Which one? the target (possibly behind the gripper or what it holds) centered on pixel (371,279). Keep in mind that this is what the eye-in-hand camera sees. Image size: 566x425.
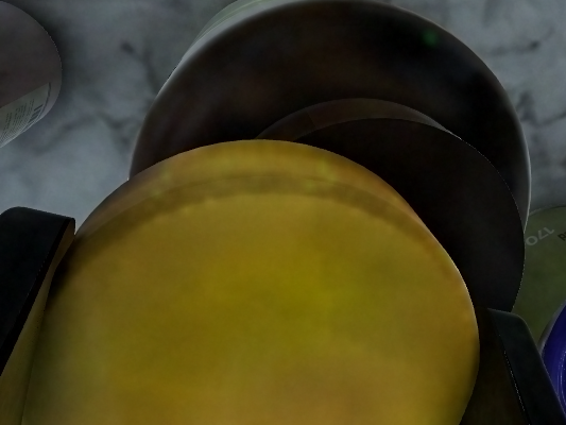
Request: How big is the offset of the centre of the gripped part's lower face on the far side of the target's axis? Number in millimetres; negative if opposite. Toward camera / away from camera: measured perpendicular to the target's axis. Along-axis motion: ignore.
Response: 0.7
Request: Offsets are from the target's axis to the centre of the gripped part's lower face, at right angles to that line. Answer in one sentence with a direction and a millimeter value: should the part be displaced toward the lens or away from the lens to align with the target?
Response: It should be displaced 0.7 mm toward the lens.
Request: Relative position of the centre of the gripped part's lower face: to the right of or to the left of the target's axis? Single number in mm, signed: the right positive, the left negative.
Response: -17.6
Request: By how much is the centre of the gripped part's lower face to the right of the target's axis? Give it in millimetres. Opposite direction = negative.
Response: -17.6
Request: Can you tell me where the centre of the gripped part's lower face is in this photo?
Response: (258, 326)
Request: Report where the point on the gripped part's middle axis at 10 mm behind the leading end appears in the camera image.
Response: (261, 371)
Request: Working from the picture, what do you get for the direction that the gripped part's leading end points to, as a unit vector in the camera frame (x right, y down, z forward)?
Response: [-0.18, -0.31, 0.93]
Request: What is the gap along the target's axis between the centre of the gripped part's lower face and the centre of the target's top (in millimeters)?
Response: 2.8
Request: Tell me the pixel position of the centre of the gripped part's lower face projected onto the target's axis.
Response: (376, 288)
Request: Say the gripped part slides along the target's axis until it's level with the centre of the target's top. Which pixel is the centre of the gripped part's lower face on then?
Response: (257, 315)
